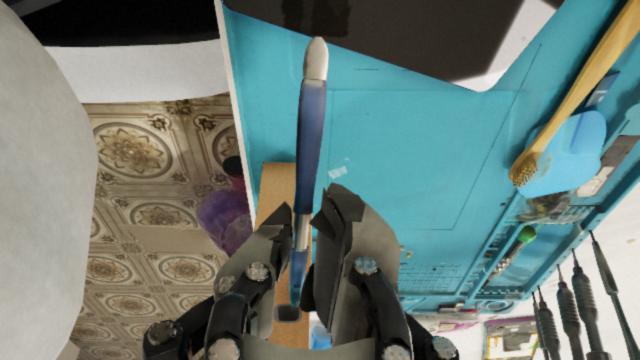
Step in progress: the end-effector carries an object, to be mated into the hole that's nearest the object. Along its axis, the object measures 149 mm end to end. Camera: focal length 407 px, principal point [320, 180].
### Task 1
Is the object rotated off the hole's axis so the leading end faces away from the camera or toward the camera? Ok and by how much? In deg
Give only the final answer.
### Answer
toward, 7.4°
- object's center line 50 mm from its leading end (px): [299, 245]
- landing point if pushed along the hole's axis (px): [294, 310]
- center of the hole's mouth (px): [287, 313]
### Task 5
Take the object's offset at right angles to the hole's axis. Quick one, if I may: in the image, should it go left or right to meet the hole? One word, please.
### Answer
left
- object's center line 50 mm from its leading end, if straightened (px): [292, 257]
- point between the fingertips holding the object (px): [301, 219]
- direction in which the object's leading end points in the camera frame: [-0.09, 0.75, 0.65]
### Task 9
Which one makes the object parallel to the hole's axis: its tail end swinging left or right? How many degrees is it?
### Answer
left, 4.5°
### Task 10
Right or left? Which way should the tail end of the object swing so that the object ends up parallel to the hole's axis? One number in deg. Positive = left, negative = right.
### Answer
4.5
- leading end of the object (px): [294, 305]
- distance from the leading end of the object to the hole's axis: 4 mm
